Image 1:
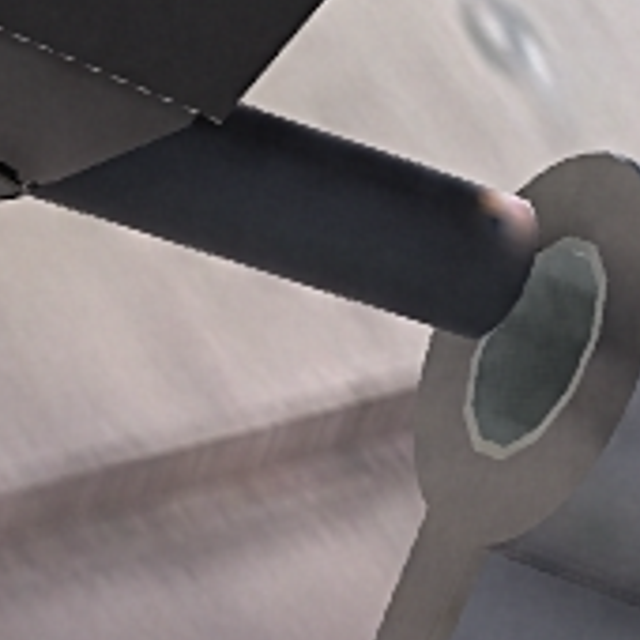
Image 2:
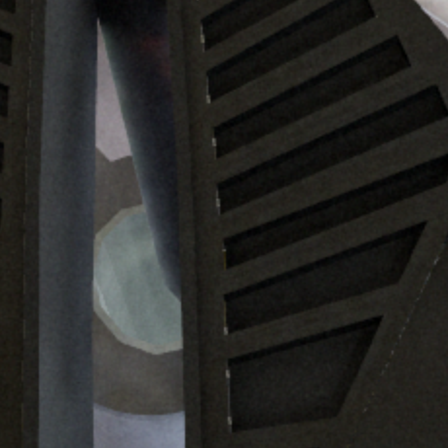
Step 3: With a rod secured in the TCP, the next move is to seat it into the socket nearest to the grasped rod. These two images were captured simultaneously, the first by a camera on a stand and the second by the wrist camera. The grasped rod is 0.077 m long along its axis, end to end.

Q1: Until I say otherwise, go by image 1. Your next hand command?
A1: Tilt the rod's tail end 3.6° toward the top of the picture and 4.0° toward the viewer, pivoting on its leading end. Shift the rod 5 mm toward the bottom of the picture and 4 mm toward the viewer. Then push it straight in.
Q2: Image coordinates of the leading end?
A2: (510, 273)
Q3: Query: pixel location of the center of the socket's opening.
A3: (534, 347)
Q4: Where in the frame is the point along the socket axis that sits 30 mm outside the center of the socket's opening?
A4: (206, 215)
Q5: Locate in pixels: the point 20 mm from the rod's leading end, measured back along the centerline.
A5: (282, 197)
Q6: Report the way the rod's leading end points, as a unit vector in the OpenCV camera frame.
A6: [0.87, 0.28, 0.40]
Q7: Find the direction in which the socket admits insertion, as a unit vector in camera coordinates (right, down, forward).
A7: [0.82, 0.33, 0.47]
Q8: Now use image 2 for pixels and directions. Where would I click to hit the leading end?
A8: (203, 270)
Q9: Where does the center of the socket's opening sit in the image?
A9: (155, 275)
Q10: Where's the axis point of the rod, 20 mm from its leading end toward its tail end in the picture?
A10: (181, 169)
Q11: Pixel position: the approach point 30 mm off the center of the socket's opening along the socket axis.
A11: (114, 145)
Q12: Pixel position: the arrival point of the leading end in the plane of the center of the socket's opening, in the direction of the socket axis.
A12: (206, 278)
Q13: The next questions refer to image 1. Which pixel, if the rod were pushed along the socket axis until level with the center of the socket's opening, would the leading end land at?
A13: (532, 283)
